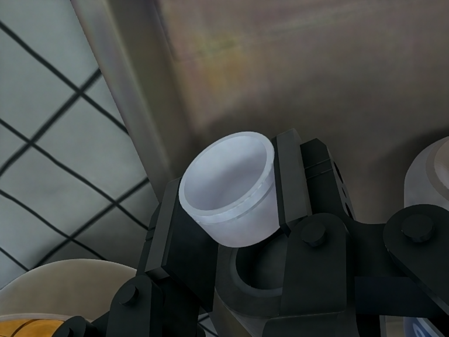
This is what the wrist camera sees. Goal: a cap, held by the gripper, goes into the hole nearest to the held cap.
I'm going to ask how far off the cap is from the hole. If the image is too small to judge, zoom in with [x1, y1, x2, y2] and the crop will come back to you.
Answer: [190, 130, 390, 330]
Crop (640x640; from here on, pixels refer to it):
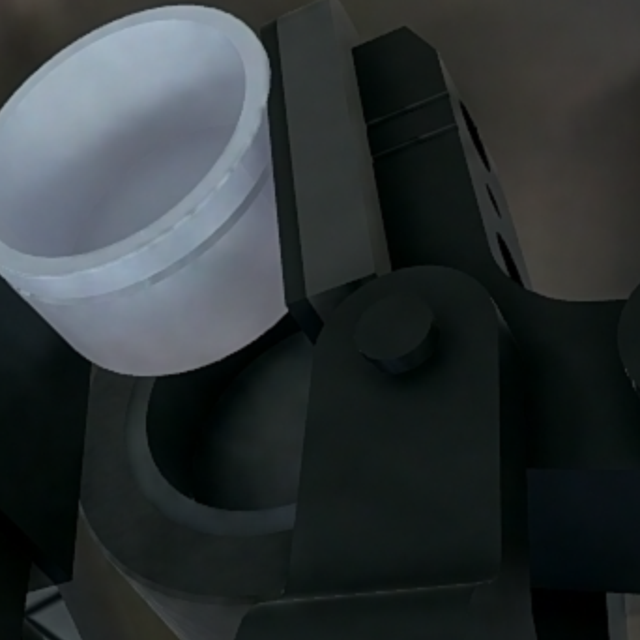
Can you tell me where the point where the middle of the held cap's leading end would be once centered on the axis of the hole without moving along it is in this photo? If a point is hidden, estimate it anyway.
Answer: (208, 261)
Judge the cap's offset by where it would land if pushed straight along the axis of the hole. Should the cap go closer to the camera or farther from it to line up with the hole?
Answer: Closer
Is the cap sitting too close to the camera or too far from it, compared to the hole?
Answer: Too far
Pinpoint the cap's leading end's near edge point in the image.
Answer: (265, 341)
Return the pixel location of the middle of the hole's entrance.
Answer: (285, 372)
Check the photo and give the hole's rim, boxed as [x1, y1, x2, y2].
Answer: [146, 252, 437, 511]
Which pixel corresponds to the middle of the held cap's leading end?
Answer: (196, 242)
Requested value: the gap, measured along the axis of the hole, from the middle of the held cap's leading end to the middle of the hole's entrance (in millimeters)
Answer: 16.5 mm
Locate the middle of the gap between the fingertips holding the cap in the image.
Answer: (171, 193)
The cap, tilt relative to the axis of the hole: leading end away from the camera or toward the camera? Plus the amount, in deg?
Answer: away, 7.0 deg
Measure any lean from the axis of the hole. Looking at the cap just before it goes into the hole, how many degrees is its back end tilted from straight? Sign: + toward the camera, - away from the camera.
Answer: +7.0°
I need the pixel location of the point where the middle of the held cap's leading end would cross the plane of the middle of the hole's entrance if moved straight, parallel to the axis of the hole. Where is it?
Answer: (272, 352)
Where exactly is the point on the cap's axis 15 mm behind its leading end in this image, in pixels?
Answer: (117, 143)
